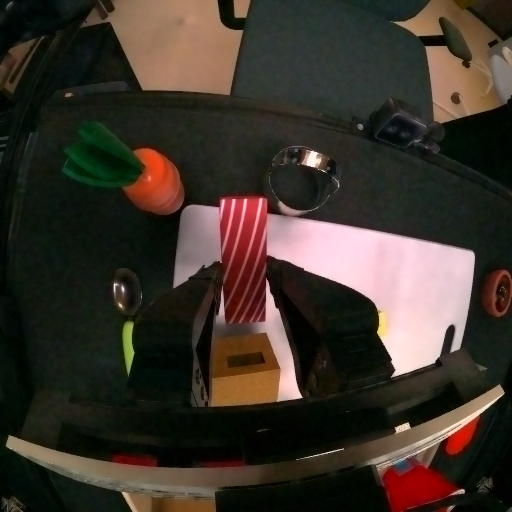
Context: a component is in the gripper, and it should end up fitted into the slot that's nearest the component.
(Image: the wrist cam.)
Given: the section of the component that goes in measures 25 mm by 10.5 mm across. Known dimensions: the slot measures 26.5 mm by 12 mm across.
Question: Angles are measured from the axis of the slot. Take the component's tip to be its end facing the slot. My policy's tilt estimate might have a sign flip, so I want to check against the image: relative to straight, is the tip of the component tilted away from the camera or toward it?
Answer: The tip is tilted toward the camera.

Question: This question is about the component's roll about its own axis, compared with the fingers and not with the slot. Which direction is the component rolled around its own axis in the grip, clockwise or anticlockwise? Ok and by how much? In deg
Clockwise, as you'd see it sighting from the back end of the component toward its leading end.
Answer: Anticlockwise, 2.7°

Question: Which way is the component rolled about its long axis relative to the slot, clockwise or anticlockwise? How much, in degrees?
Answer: Clockwise, 2.6°

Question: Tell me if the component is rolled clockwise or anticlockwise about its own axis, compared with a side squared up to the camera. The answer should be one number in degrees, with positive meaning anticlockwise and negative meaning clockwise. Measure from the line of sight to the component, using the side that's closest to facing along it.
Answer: 6.4

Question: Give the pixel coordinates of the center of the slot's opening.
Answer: (245, 359)

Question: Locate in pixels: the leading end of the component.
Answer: (244, 318)

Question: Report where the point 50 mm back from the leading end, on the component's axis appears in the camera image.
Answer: (243, 243)

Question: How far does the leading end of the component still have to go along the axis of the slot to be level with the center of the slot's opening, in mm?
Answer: 37.3 mm

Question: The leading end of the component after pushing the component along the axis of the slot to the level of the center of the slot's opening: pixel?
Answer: (245, 359)
